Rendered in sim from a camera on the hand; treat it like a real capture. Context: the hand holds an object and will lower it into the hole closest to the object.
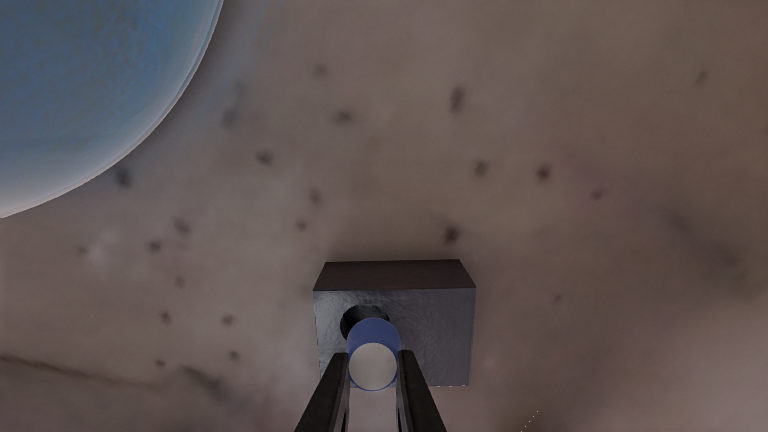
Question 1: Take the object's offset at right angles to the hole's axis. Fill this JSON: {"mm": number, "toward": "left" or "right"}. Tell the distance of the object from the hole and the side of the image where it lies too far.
{"mm": 3.7, "toward": "right"}
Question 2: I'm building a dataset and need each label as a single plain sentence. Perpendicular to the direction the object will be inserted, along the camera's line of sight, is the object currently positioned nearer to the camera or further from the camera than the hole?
It is positioned nearer to the camera.
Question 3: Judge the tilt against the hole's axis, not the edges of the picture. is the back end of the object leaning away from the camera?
no
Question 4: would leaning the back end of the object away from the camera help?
yes
